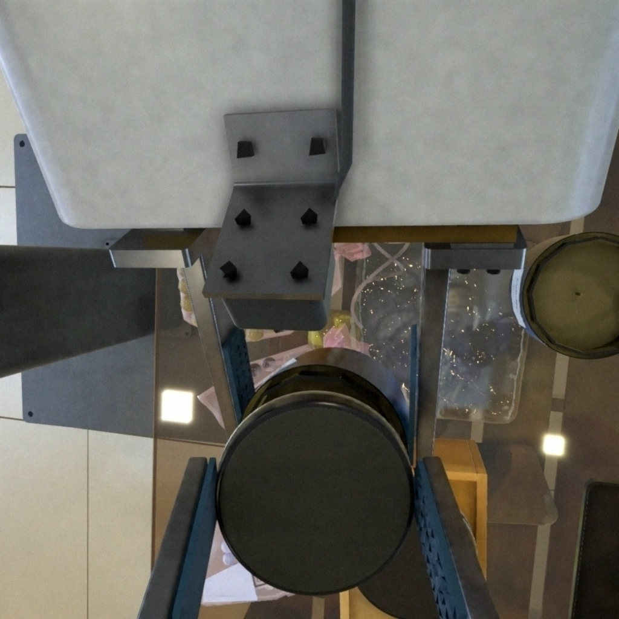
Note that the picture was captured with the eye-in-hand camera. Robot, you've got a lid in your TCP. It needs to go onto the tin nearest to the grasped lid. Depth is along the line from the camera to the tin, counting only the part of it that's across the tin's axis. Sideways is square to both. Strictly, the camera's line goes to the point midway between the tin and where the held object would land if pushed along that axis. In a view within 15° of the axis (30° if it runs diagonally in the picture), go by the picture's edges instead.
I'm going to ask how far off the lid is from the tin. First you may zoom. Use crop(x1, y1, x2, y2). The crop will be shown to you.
crop(130, 249, 500, 619)
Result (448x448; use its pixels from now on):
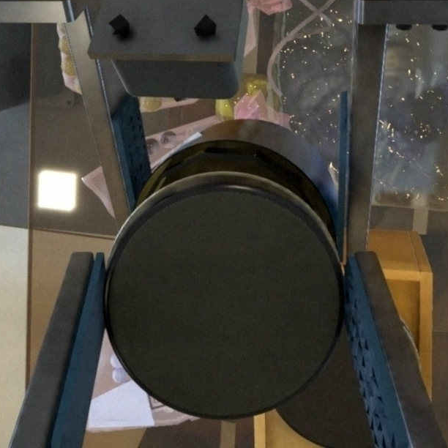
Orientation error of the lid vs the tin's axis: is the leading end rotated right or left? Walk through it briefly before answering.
Leading end at (223, 288)
10 mm back along its center line: (224, 304)
If it were straight, that would be at (216, 304)
The difference has a component of 7.0 px right
At about 3.8 px/mm, that's 7.0 / 3.8 = 1.8 mm
Its rear end leans asin(1.8 / 10) = 10° that way, so its leading end points left
Answer: Left
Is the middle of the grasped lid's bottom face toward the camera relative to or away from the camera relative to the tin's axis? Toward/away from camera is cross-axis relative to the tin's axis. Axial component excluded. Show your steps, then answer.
Leading end at (223, 288), tin at (227, 248)
Gap along the axis ≈ 8.6 mm
Pushed straight on, it lands at (229, 275)
Its miss has a component of 23.0 px away from the camera
Scale that way ≈ 3.17 px/mm
Offset = 23.0 / 3.17 = 7.3 mm
Answer: Away
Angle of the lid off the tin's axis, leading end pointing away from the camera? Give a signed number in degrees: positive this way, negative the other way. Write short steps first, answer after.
Leading end at (223, 288)
10 mm back along its center line: (224, 304)
If it were straight, that would be at (216, 304)
The difference has a component of 3.9 px toward the camera
At about 3.47 px/mm, that's 3.9 / 3.47 = 1.1 mm
Its rear end leans asin(1.1 / 10) = 6° that way, so its leading end points away from the camera
Answer: 6
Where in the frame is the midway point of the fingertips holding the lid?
(223, 278)
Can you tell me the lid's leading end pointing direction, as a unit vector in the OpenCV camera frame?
[-0.01, -0.07, 1.00]
